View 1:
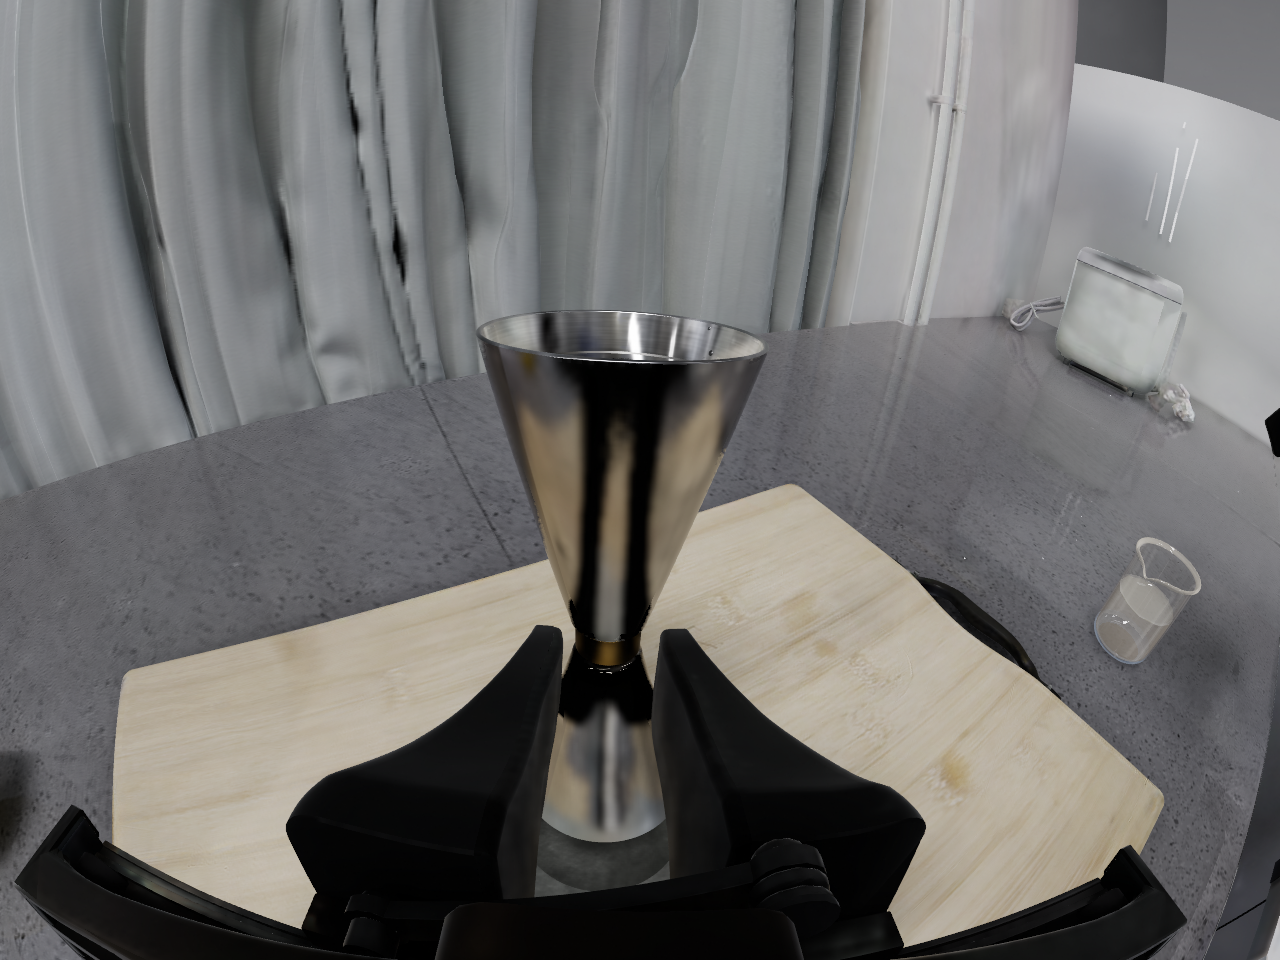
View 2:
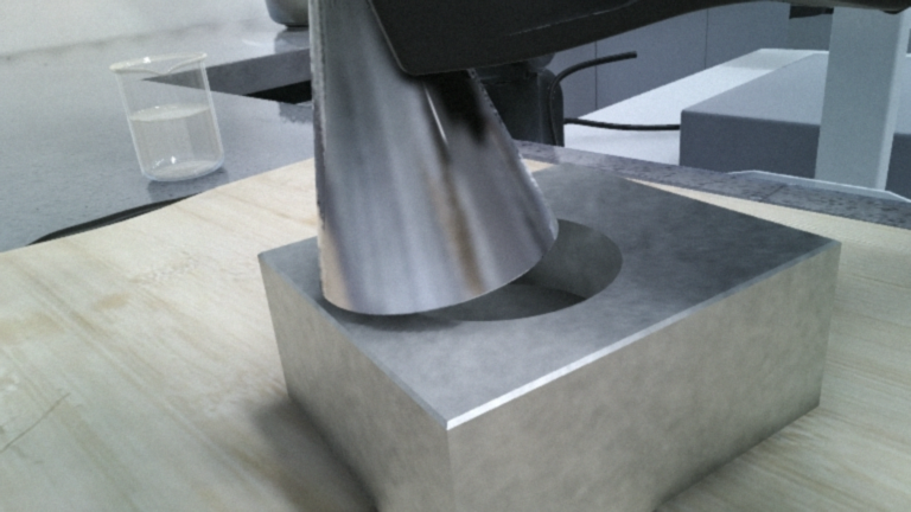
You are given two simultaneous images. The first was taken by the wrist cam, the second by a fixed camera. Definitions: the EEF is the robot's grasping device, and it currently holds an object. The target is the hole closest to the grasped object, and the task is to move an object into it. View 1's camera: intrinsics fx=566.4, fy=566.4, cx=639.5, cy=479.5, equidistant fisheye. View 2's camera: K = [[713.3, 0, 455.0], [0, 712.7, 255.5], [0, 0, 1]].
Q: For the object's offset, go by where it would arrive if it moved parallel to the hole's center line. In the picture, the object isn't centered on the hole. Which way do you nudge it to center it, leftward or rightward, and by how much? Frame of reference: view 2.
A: Rightward, 9.8 mm
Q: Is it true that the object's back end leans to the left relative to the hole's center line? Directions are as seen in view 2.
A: yes
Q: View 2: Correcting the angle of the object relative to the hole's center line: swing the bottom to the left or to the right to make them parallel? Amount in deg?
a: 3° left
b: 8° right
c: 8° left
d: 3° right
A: c
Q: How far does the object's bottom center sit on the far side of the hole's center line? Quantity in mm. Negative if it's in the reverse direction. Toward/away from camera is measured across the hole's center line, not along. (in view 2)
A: -2.0
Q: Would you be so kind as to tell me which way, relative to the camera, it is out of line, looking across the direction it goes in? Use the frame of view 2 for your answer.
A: Toward the camera
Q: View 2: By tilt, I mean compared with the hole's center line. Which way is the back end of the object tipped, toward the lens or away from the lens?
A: Toward the lens
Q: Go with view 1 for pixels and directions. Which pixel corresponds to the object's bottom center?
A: [602, 777]
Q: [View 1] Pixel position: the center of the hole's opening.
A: [600, 815]
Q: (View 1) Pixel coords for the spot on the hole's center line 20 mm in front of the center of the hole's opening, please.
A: [600, 783]
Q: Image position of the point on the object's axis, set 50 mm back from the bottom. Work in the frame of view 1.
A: [607, 639]
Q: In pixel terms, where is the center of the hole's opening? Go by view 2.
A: [495, 260]
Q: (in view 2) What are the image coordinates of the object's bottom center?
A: [437, 249]
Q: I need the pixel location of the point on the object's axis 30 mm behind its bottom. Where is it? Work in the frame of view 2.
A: [389, 76]
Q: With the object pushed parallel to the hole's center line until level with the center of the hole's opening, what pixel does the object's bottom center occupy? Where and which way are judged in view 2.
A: [439, 269]
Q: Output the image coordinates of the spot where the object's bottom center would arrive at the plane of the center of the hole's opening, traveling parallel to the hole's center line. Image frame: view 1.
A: [602, 783]
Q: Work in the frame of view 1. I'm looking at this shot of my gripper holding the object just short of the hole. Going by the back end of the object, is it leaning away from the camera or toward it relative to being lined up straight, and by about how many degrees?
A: Away from the camera, 9°
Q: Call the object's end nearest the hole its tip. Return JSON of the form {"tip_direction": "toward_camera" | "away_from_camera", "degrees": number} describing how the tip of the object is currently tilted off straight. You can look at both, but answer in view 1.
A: {"tip_direction": "toward_camera", "degrees": 9}
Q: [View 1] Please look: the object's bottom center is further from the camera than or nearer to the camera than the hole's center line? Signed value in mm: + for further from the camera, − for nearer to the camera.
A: 10.0
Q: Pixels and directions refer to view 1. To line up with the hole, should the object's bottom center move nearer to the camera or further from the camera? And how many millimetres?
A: nearer, 10.0 mm
